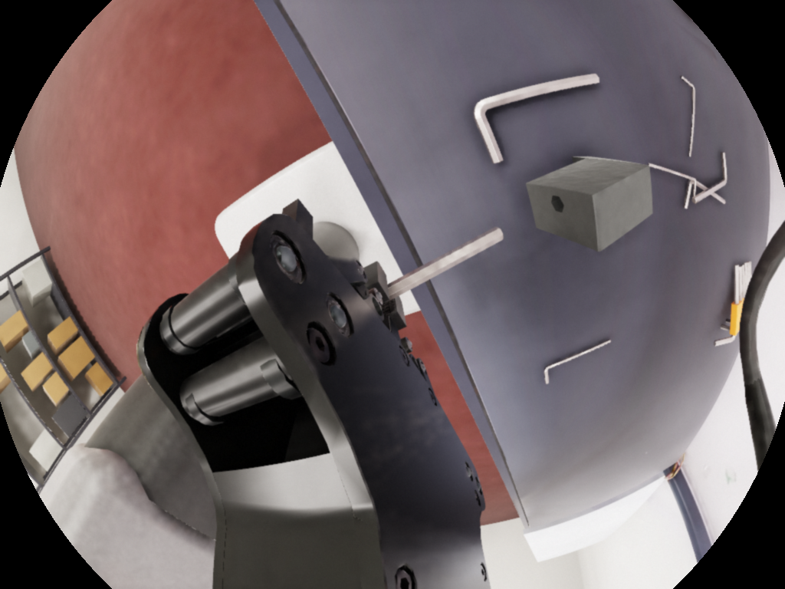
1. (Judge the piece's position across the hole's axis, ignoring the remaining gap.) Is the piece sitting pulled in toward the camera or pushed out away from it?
Pushed out away from the camera, 4.1 mm.
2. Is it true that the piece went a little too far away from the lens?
Yes
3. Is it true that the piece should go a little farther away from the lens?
No
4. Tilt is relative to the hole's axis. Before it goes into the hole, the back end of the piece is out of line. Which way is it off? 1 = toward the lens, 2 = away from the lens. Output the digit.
2
